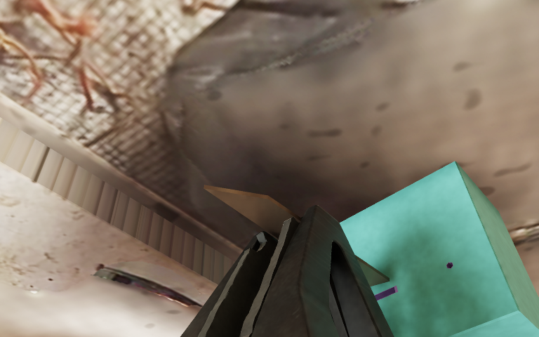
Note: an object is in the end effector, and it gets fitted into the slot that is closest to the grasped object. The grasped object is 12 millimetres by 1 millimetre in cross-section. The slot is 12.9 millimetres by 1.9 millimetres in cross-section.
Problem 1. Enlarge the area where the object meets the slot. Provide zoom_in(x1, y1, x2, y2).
zoom_in(310, 220, 410, 320)
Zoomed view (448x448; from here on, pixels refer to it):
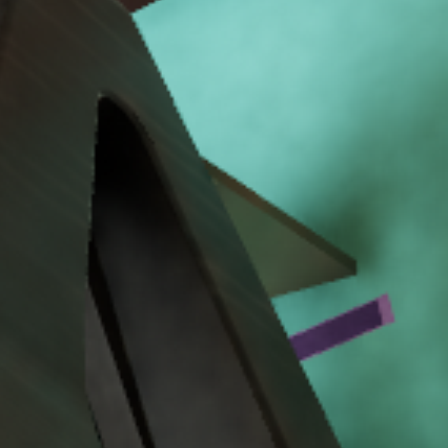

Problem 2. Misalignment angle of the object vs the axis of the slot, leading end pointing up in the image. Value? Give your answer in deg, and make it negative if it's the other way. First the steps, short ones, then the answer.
Leading end at (278, 289)
10 mm back along its center line: (192, 234)
If it were straight, that would be at (193, 227)
The difference has a component of 5.7 px down in the image
At about 15.63 px/mm, that's 5.7 / 15.63 = 0.4 mm
Its back end leans asin(0.4 / 10) = 2° that way, so its leading end points up in the image
Final answer: 2

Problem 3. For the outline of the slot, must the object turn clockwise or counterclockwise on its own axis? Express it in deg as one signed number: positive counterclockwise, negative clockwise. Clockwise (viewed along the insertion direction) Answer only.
10

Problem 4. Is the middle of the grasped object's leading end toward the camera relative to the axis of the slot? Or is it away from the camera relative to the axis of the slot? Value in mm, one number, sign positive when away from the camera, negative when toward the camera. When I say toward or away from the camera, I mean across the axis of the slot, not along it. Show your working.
Leading end at (278, 289), slot at (295, 349)
Gap along the axis ≈ 1.6 mm
Pushed straight in, it lands at (291, 299)
Its miss has a component of 32.1 px away from the camera
Scale that way ≈ 12.18 px/mm
Offset = 32.1 / 12.18 = 2.6 mm
Final answer: 2.6
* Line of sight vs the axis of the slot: 39°
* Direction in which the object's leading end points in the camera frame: [0.66, 0.49, 0.57]
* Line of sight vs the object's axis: 39°
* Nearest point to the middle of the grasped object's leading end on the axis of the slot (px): (282, 339)
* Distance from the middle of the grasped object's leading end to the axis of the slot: 3.6 mm
